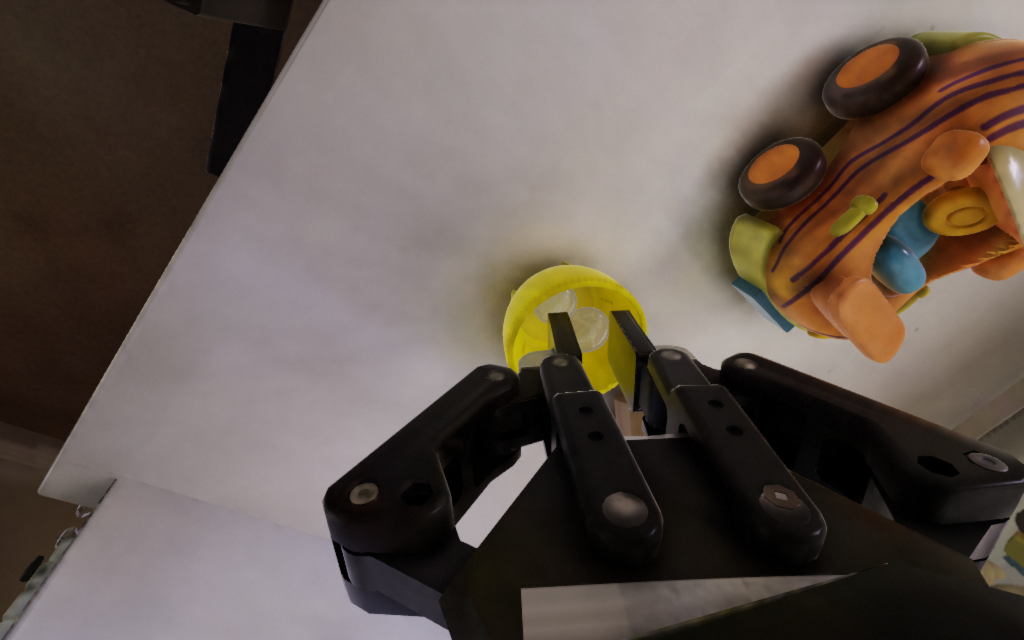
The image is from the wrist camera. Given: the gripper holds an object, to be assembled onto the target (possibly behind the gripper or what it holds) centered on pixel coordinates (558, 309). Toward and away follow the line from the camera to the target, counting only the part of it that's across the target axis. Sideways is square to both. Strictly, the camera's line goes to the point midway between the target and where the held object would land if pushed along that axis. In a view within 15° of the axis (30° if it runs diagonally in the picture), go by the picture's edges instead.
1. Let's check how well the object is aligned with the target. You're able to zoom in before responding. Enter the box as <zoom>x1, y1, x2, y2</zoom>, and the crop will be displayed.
<zoom>500, 250, 630, 380</zoom>
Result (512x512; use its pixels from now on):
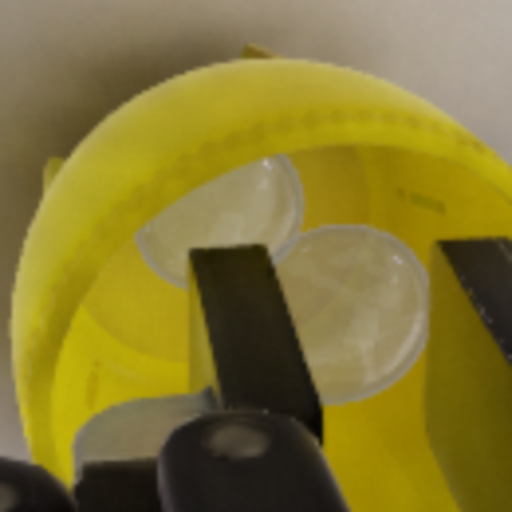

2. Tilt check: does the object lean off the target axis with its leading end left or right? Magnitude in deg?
right, 9.6 deg

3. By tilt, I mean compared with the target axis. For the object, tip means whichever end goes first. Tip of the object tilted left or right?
Right

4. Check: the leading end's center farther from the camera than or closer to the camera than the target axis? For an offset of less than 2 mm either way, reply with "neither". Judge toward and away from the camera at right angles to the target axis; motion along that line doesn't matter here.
closer

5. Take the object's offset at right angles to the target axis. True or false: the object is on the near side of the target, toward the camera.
True

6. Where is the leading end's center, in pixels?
(331, 301)

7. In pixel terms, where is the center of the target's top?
(231, 233)

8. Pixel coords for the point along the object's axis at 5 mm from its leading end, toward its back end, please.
(340, 330)

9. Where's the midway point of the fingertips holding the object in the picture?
(340, 337)

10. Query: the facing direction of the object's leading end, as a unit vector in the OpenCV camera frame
[-0.04, -0.56, 0.83]

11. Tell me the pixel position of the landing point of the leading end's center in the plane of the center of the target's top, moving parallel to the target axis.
(261, 193)

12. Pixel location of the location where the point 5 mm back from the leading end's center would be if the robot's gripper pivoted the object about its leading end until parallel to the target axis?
(349, 327)
